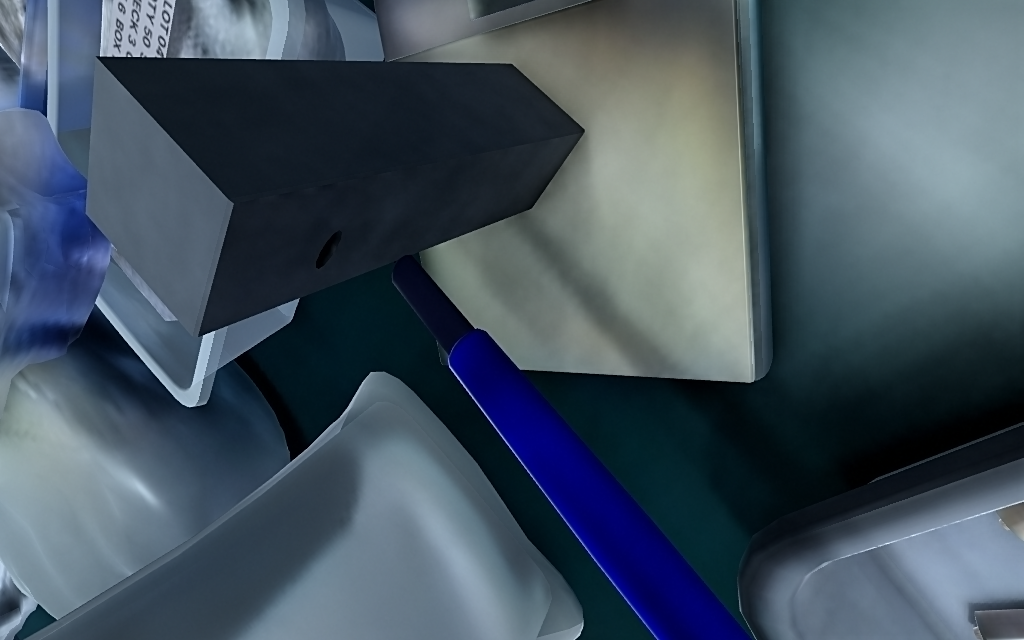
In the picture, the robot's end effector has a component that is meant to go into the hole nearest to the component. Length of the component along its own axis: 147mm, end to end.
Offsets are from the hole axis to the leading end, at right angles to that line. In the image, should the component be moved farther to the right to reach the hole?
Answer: No
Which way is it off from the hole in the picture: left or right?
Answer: Right
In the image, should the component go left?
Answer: Yes
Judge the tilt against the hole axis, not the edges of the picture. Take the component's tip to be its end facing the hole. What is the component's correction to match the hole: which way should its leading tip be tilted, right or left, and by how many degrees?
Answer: Left, 5 degrees
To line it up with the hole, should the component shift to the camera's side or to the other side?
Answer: the camera's side
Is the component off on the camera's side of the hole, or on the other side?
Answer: the other side
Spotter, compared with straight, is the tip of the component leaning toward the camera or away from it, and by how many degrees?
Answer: Away from the camera, 6°
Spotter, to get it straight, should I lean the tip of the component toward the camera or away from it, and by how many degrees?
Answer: Toward the camera, 6°
